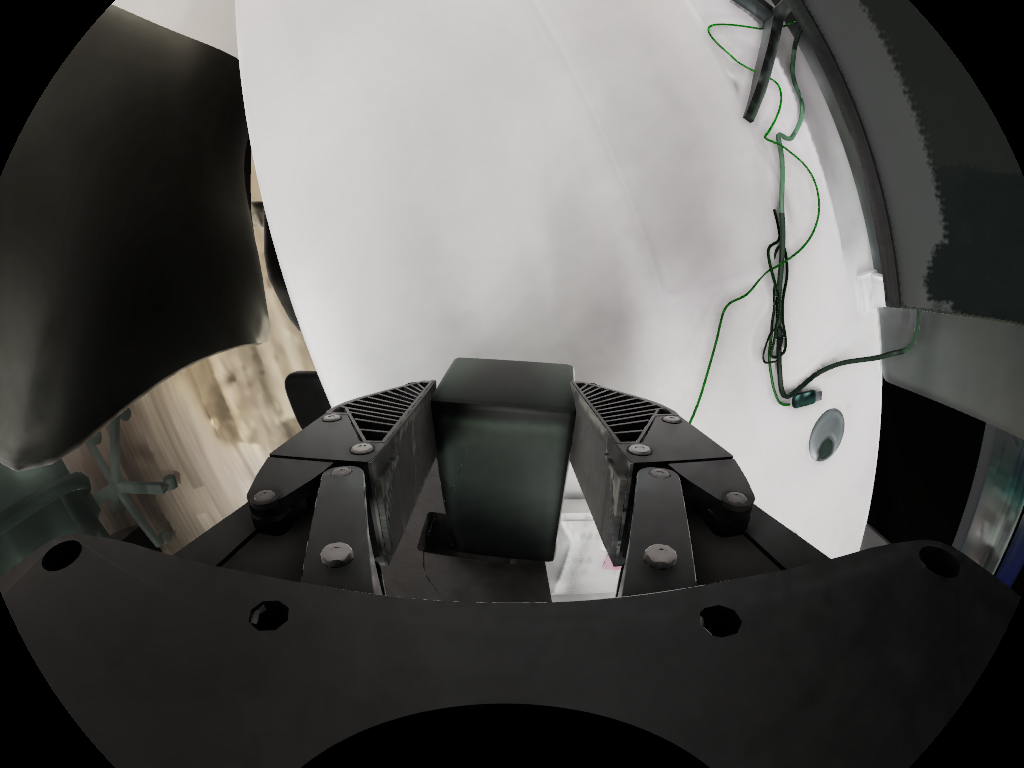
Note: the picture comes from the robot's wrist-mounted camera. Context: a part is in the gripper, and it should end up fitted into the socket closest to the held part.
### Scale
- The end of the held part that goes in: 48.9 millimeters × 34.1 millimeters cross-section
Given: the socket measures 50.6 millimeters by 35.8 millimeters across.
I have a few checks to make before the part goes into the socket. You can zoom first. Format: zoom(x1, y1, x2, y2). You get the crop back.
zoom(310, 250, 680, 620)
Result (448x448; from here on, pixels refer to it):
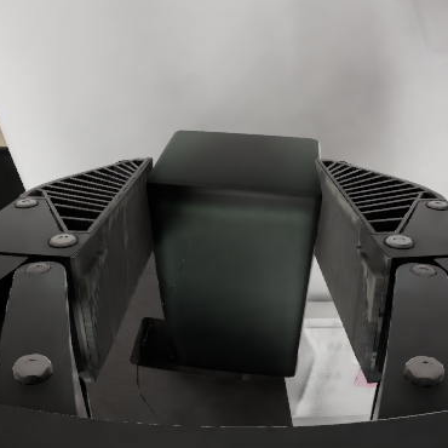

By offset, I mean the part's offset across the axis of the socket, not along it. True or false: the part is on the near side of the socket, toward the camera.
True

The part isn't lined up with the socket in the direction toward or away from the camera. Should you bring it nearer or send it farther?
Farther

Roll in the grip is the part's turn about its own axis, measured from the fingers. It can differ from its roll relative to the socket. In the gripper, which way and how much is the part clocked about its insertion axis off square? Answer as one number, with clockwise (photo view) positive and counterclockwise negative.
8°

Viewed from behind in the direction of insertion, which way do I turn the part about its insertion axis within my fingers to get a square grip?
Anticlockwise

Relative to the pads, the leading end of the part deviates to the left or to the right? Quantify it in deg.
0°

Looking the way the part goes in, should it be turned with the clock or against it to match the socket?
Against it

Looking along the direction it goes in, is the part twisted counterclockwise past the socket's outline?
No.

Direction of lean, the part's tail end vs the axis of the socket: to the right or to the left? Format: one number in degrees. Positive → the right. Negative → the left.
-8

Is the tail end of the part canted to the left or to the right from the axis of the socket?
Left

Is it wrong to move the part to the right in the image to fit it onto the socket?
Yes

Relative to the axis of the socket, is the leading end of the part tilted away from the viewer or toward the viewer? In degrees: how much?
Away, 18°

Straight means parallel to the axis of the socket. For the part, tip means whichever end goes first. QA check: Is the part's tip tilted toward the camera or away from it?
The tip is tilted 18° away from the camera.
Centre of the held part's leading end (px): (239, 341)
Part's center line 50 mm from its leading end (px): (239, 253)
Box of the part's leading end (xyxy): [174, 306, 298, 379]
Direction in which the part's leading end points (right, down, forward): [-0.01, 0.86, 0.52]
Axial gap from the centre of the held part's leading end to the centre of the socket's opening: 9.4 mm
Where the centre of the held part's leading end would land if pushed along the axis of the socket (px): (235, 358)
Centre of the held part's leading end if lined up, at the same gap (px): (197, 330)
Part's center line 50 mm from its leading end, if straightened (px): (262, 231)
